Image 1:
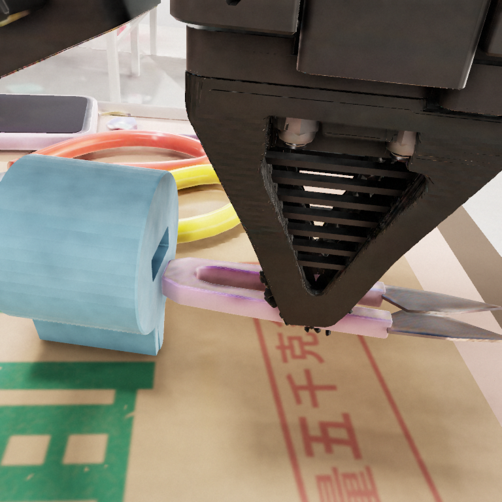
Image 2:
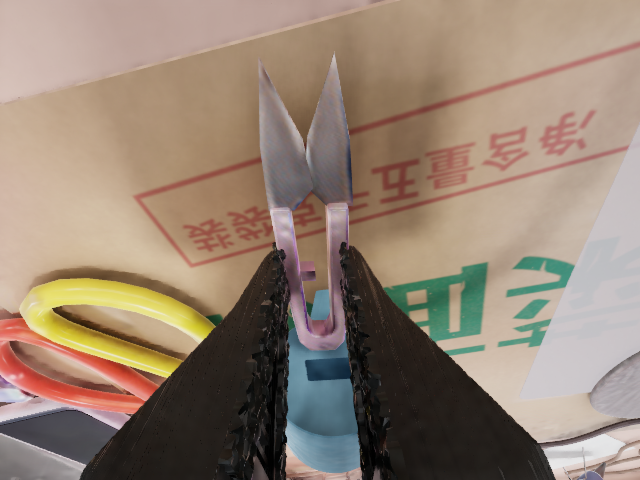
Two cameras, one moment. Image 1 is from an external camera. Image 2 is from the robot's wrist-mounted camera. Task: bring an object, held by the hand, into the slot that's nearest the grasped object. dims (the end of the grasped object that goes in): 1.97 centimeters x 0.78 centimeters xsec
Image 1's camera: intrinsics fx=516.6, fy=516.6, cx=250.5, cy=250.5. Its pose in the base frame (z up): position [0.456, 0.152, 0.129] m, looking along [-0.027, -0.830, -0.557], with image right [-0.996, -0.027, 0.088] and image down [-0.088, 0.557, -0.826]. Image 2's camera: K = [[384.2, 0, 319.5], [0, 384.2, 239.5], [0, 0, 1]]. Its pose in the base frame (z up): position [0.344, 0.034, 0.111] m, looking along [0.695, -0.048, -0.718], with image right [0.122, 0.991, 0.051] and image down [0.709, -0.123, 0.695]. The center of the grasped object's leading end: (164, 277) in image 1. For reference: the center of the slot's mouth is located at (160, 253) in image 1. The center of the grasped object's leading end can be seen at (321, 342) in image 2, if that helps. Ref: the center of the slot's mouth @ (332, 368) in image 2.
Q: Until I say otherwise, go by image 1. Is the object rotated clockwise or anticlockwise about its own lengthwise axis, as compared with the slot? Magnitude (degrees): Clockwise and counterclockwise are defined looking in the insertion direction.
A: 2° clockwise

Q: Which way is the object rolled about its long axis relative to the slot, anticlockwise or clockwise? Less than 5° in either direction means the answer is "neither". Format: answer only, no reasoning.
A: neither

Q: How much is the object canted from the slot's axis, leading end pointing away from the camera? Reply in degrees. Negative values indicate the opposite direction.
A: -1

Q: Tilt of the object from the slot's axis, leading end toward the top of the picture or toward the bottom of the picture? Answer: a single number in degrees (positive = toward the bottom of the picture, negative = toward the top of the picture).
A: 0

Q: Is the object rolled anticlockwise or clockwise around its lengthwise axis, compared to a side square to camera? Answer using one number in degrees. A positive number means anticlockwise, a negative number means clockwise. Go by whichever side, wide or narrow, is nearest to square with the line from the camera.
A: +35

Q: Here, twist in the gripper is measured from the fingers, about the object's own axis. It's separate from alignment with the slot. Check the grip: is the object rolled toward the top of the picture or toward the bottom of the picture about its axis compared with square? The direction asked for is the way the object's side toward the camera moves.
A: Up

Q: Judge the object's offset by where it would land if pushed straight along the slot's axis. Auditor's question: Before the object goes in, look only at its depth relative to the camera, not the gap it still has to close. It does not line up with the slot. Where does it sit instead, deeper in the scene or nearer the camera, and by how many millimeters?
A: Deeper in the scene, 9.3 mm

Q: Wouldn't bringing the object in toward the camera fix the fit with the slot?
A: Yes
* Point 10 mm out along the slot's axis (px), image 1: (194, 257)
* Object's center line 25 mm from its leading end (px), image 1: (243, 288)
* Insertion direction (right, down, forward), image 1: [-0.99, -0.13, 0.04]
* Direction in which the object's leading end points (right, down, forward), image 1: [-0.99, -0.14, 0.02]
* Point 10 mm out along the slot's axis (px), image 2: (331, 355)
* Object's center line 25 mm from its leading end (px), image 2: (318, 303)
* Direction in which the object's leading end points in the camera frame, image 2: [0.06, 0.73, 0.68]
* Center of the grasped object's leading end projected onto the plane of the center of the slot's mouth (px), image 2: (321, 342)
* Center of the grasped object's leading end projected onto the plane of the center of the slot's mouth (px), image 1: (163, 276)

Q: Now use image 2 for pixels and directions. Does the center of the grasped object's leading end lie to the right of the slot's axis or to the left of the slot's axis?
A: Left

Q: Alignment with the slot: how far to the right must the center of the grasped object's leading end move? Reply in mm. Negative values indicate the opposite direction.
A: +3.3
